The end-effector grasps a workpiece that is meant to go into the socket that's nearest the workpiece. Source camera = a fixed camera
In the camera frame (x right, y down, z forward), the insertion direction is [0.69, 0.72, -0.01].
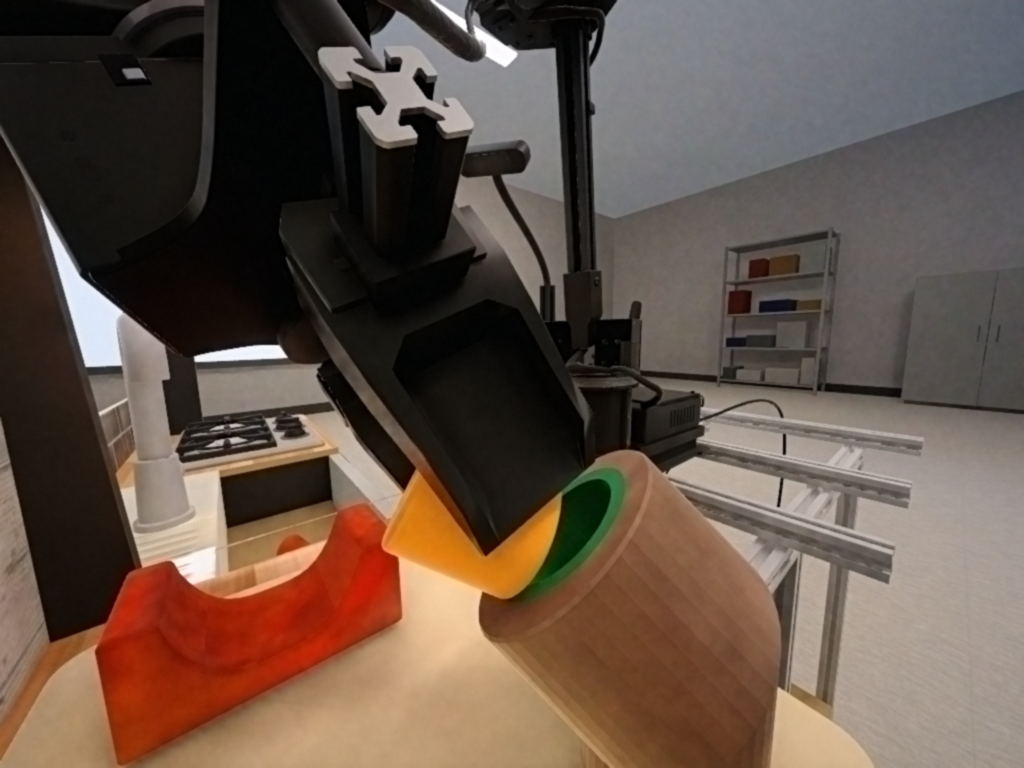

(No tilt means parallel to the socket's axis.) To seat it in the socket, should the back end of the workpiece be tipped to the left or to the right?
right
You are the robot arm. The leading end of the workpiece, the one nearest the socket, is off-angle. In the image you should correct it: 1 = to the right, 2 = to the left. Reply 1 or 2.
2
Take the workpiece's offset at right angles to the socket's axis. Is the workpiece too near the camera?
Yes
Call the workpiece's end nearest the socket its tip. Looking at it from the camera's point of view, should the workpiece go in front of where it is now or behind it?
behind
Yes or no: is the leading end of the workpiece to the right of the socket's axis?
no
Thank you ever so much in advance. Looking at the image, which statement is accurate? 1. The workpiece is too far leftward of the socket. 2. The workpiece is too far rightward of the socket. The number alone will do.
1
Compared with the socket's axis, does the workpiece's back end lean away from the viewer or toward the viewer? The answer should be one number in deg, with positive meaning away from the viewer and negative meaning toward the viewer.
-6
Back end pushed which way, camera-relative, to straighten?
Away from the camera.
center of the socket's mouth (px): (558, 528)
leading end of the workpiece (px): (527, 530)
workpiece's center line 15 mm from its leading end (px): (460, 499)
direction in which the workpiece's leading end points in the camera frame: [0.87, 0.46, 0.16]
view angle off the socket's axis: 70°
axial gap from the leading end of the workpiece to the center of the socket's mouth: 4.8 mm
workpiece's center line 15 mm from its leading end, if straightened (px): (476, 476)
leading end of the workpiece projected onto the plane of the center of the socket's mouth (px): (544, 547)
